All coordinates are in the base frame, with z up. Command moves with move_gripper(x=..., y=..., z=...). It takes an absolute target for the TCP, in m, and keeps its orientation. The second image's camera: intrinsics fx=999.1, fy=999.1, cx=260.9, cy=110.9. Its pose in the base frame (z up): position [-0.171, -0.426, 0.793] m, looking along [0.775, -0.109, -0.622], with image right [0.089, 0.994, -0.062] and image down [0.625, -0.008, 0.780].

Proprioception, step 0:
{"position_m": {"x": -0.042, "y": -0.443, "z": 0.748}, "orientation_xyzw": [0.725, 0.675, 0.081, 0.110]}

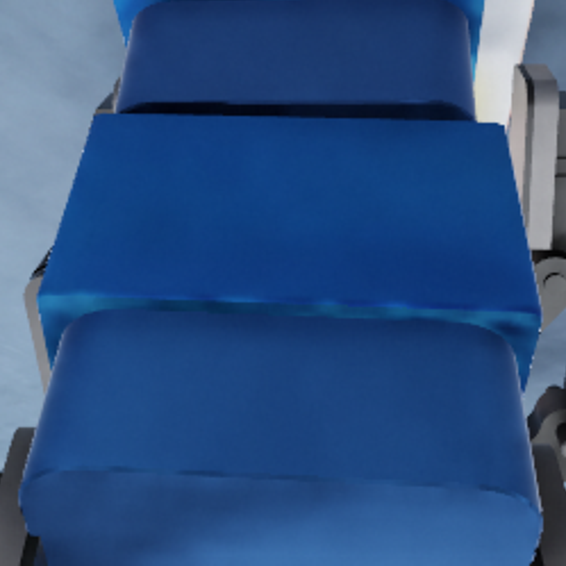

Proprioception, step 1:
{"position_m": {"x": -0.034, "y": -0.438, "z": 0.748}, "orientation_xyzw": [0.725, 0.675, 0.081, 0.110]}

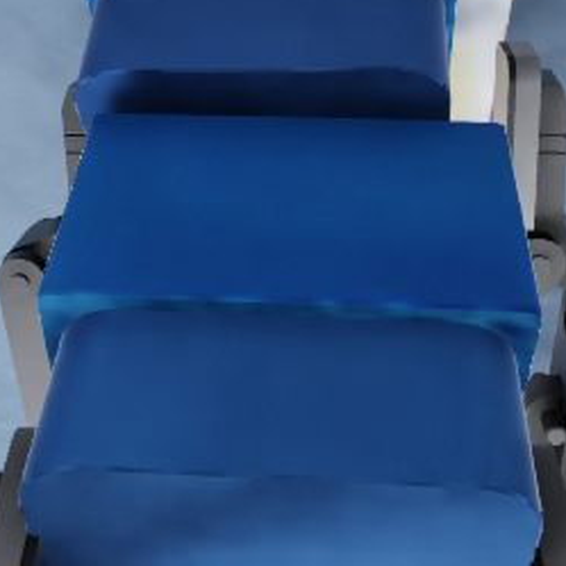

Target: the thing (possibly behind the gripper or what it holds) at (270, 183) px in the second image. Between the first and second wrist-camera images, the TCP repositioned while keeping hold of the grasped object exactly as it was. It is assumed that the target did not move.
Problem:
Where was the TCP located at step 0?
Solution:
{"x": -0.042, "y": -0.443, "z": 0.748}
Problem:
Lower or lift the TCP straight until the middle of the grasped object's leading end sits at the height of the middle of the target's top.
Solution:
move_gripper(x=-0.034, y=-0.438, z=0.738)
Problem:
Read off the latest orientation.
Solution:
[0.725, 0.675, 0.081, 0.110]
